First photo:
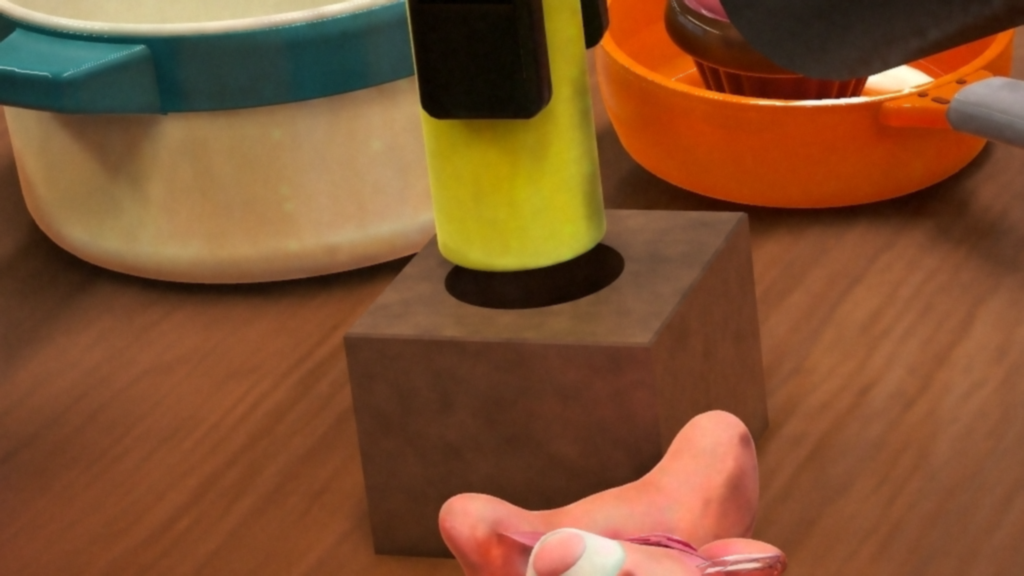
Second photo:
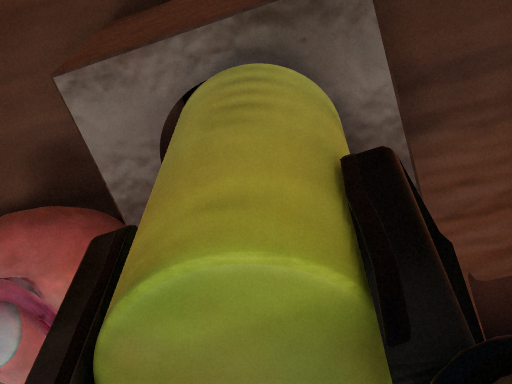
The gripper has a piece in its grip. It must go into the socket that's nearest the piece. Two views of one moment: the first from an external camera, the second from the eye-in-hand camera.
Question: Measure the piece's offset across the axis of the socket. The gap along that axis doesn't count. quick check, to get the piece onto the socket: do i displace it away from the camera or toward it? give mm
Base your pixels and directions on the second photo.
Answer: away from the camera, 4.4 mm

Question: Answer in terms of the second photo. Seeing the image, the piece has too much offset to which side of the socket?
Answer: The right

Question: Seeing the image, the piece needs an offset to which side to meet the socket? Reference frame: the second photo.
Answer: The left

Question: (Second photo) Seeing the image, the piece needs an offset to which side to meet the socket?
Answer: The left
